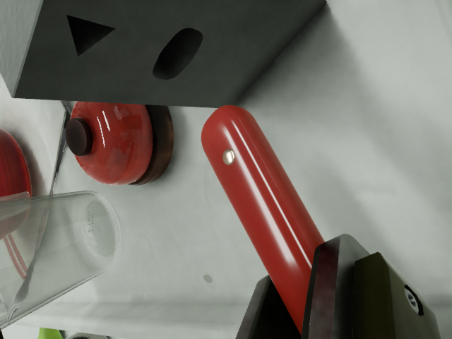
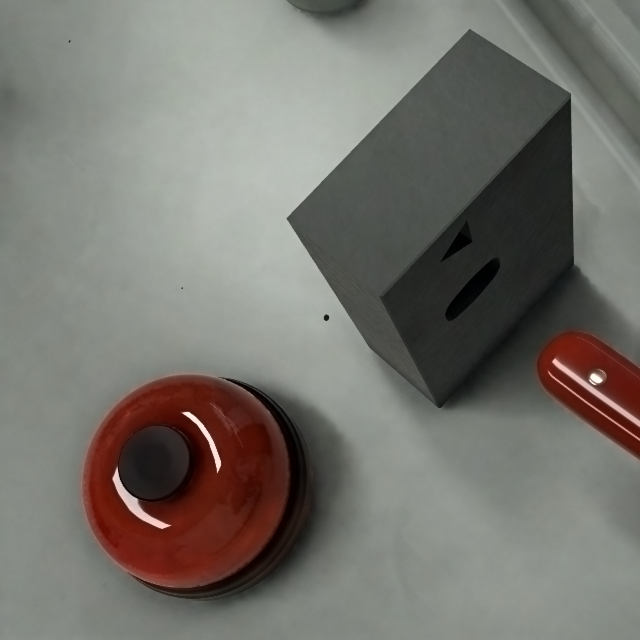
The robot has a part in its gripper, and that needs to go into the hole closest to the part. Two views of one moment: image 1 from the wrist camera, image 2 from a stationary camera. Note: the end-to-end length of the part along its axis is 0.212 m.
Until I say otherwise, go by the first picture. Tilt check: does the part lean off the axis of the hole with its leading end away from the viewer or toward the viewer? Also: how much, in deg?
Away, 8°

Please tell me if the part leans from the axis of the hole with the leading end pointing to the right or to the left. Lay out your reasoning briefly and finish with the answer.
Leading end at [216, 113]
50 mm back along its center line: [299, 265]
If it were straight, that would be at [312, 255]
The difference has a component of 15.5 px to the left
At about 3.86 px/mm, that's 15.5 / 3.86 = 4.0 mm
Its rear end leans asin(4.0 / 50) = 5° that way, so its leading end points to the right
So: Right
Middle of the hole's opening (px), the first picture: [177, 55]
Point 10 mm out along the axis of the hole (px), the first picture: [192, 78]
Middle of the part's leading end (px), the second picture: [546, 347]
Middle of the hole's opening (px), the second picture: [473, 289]
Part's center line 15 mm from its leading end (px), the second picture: [593, 381]
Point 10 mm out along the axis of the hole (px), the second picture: [501, 312]
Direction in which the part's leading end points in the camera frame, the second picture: [-0.63, -0.54, 0.56]
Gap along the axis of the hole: 25.1 mm
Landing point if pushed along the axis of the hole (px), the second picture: [473, 289]
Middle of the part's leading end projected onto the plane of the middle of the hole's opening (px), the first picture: [178, 55]

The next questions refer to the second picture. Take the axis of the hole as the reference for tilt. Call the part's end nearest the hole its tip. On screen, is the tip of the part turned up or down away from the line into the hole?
down
